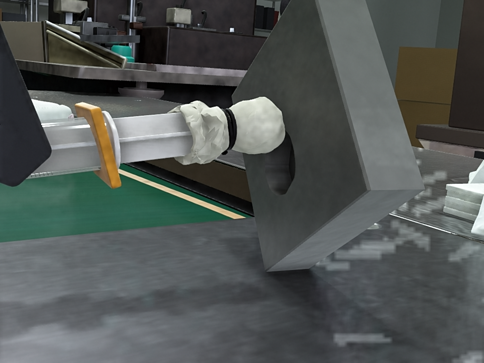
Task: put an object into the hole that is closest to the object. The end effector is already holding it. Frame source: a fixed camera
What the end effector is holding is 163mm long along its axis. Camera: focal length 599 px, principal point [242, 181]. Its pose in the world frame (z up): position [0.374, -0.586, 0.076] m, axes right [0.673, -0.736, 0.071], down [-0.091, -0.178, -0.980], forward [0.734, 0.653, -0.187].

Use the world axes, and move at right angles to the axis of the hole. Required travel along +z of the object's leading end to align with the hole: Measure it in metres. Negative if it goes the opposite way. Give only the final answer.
-0.0146
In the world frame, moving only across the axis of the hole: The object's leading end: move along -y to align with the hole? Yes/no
no
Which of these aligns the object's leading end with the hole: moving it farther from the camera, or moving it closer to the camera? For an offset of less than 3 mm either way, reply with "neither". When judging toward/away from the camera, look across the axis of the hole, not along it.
farther
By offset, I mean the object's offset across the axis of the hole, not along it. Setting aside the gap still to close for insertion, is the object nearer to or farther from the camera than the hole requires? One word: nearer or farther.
nearer
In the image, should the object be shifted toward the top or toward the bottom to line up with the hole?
Toward the bottom
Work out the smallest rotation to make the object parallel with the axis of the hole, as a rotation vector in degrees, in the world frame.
[3, 6, -3]
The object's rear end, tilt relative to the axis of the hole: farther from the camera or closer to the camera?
closer
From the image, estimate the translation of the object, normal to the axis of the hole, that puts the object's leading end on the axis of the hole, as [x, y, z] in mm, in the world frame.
[3.6, 7.6, -14.6]
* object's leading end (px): [279, 124]
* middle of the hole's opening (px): [279, 162]
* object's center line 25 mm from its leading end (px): [212, 131]
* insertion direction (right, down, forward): [0.92, -0.01, 0.39]
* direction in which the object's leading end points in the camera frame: [0.90, -0.13, 0.41]
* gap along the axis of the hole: 0.0054 m
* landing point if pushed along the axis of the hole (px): [293, 125]
